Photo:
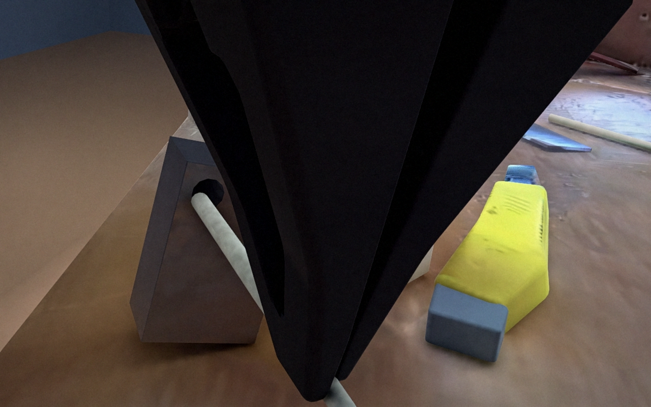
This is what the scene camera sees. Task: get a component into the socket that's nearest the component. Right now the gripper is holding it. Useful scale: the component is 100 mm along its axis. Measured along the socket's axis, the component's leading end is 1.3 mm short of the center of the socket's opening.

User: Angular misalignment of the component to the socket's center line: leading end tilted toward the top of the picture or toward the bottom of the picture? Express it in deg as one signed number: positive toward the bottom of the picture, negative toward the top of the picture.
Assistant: 0

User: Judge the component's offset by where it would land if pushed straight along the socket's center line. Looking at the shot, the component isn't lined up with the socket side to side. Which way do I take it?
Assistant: Right

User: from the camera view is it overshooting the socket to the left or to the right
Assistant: to the left

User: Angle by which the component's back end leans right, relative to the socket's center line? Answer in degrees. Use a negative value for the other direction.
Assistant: 1

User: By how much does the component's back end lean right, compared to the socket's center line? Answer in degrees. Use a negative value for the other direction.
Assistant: 1

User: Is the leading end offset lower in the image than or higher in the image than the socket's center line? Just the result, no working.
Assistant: lower

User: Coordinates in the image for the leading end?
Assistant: [199, 200]

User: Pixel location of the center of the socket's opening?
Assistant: [208, 194]

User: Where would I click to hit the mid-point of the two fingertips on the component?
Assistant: [311, 371]

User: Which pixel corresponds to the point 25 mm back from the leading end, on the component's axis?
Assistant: [227, 240]

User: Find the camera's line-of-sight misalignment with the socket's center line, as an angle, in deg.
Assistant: 28

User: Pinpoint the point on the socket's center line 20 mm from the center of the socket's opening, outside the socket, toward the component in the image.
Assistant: [228, 224]

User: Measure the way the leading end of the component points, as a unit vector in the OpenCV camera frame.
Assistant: [-0.43, -0.39, 0.81]

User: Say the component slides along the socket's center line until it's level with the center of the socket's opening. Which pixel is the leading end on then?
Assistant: [198, 198]

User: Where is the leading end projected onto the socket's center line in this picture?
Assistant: [209, 196]

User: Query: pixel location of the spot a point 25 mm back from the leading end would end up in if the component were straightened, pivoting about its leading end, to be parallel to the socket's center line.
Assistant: [225, 241]

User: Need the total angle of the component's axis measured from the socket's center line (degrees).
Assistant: 1
